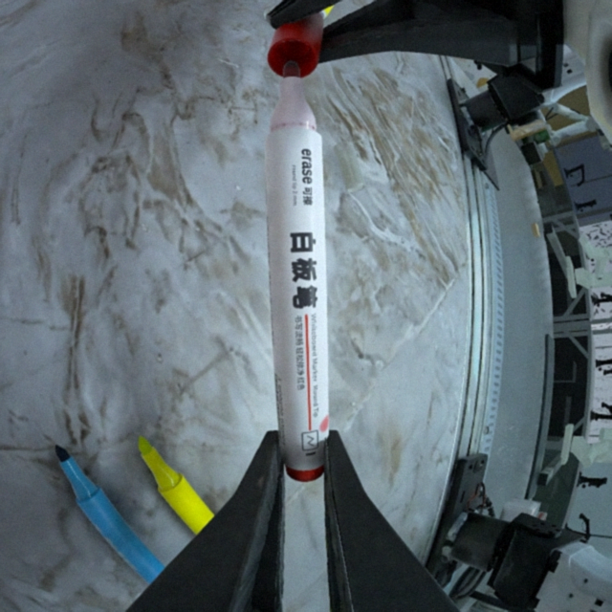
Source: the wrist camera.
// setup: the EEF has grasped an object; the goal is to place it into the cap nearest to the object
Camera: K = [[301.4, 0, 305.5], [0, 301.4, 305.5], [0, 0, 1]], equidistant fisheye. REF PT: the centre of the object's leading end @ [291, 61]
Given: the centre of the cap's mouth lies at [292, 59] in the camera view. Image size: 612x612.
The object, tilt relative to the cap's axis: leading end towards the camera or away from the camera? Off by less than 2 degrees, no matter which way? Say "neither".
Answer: towards

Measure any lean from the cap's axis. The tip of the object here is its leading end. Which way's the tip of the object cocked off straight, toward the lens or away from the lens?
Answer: Toward

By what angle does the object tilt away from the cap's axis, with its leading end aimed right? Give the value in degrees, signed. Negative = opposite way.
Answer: -10

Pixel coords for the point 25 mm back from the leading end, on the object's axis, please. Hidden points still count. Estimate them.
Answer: [292, 133]

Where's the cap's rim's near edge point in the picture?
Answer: [296, 41]

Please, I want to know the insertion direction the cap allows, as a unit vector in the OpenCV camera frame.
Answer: [0.06, -0.95, 0.29]

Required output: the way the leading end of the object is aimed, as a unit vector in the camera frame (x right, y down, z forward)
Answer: [-0.03, -0.98, -0.20]

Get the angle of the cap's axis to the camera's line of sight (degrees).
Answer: 27

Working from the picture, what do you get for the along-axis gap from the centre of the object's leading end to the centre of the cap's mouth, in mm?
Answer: 2.8

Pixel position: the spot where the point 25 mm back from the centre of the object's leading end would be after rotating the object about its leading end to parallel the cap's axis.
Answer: [281, 105]

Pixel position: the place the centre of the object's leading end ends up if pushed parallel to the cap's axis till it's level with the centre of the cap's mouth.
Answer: [292, 58]

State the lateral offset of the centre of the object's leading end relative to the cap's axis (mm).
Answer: 0.5

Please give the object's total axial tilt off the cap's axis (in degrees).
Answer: 29
